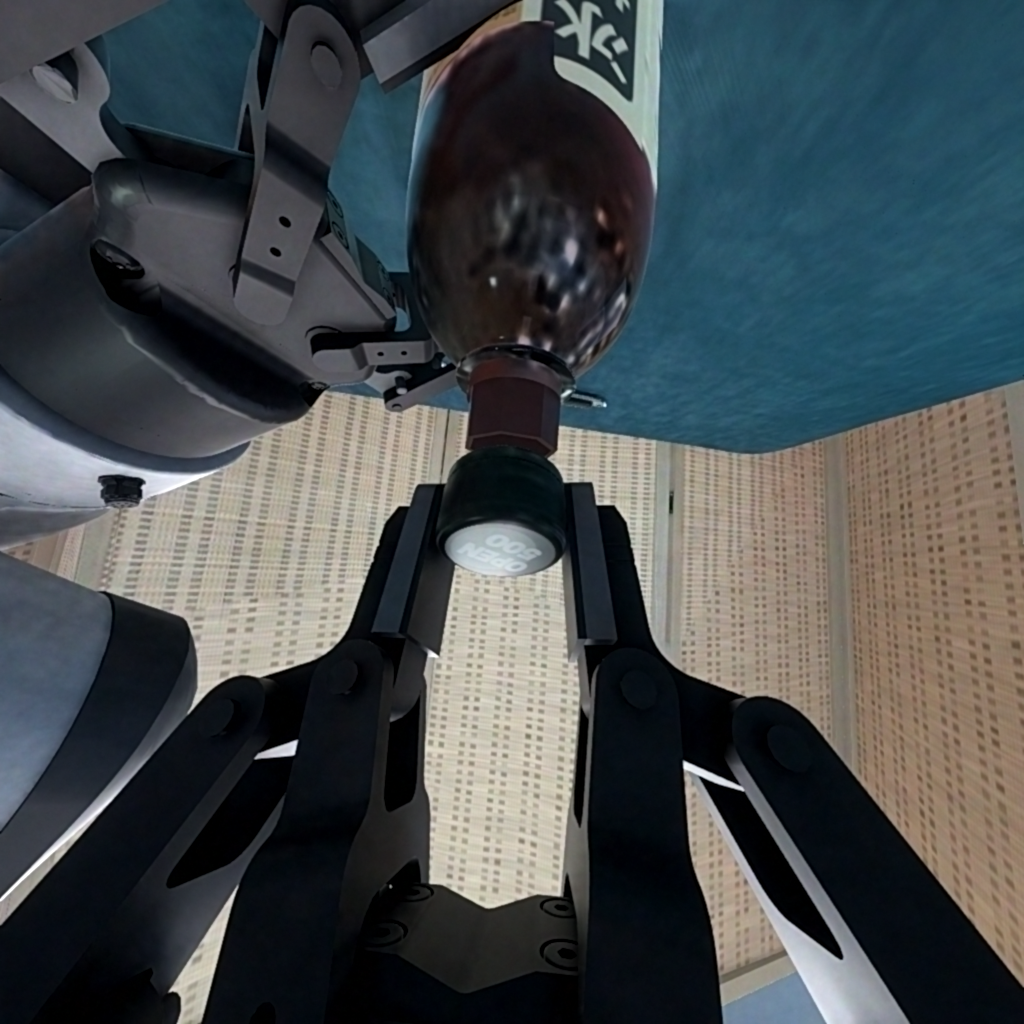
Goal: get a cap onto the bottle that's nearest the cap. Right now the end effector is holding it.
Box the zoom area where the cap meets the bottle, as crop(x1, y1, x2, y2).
crop(390, 380, 590, 580)
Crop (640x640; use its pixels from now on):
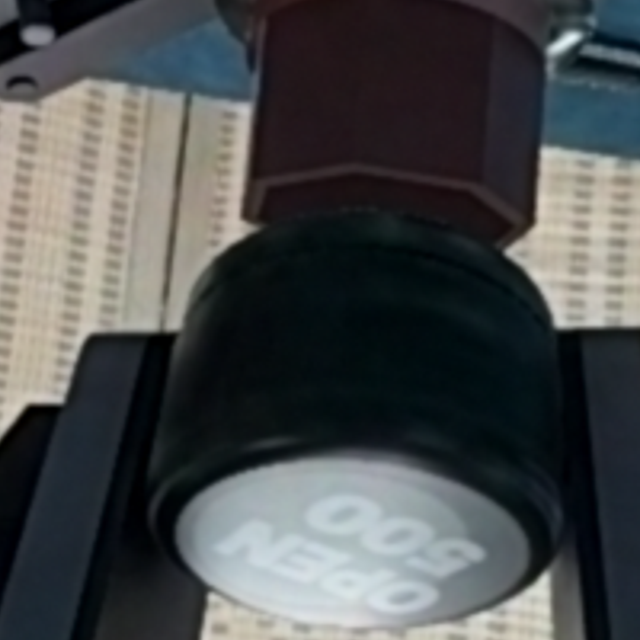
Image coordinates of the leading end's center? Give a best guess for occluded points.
(370, 344)
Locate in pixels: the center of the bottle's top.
(384, 223)
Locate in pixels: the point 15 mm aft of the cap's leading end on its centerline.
(358, 505)
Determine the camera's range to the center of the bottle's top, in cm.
8.3 cm
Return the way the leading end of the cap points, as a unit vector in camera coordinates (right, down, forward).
[0.05, -0.82, 0.57]
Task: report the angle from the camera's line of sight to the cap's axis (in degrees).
50.7 degrees
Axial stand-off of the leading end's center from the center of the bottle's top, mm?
10 mm
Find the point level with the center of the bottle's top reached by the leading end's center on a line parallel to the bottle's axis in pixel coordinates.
(380, 221)
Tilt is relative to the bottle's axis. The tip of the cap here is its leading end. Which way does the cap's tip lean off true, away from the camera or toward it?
Away
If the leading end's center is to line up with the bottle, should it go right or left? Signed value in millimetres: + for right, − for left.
0
